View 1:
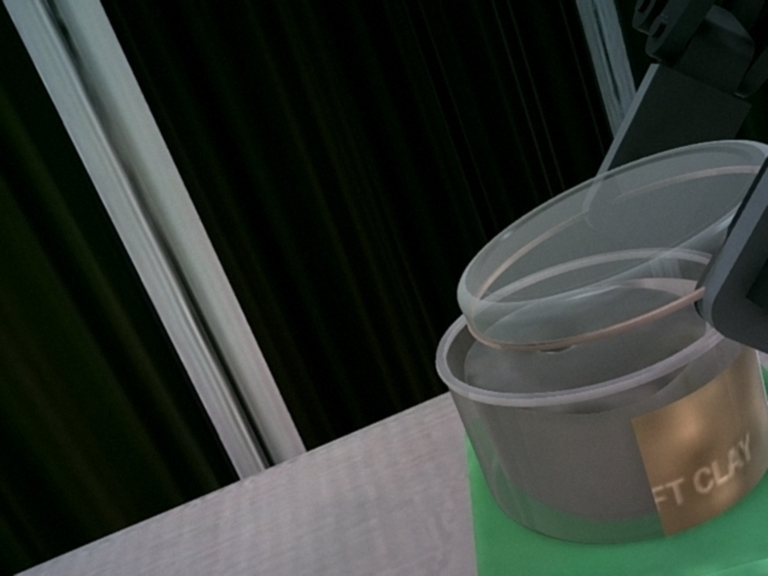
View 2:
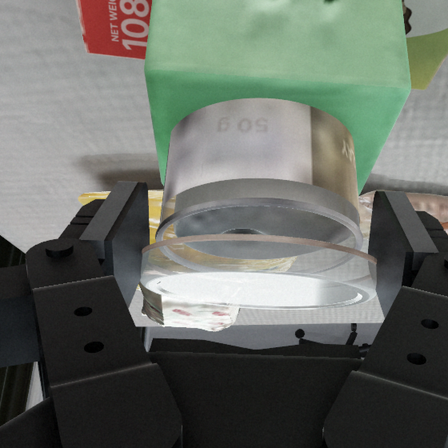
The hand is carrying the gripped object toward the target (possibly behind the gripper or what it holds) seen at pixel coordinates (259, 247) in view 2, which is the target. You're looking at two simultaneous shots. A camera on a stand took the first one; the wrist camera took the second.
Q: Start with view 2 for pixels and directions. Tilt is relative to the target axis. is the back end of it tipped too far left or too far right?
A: left

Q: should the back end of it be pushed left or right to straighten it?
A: right

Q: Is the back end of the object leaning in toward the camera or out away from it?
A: away

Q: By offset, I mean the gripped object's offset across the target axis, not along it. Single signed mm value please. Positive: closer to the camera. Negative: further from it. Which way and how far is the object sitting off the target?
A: 10.3

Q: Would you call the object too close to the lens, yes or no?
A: Yes
